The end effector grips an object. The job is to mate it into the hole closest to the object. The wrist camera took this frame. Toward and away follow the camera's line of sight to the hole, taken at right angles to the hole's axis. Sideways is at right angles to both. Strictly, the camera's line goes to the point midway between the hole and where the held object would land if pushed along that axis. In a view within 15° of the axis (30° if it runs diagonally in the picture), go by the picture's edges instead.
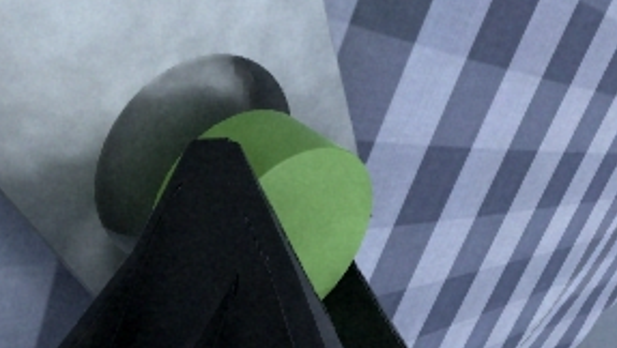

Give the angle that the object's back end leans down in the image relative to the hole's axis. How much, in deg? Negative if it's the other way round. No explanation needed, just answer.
1

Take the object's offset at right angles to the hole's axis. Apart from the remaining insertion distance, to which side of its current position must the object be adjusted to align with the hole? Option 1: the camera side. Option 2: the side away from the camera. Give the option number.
1
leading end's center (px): (240, 202)
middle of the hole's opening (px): (204, 165)
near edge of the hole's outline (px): (126, 104)
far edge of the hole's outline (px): (261, 210)
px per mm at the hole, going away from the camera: 3.1
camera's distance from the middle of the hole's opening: 13.8 cm
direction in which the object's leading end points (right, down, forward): [-0.62, -0.44, 0.65]

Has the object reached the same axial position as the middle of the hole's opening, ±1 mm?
no
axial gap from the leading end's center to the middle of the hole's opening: 3.7 mm
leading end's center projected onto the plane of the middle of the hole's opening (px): (231, 195)
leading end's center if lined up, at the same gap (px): (212, 172)
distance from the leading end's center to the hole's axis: 14.0 mm
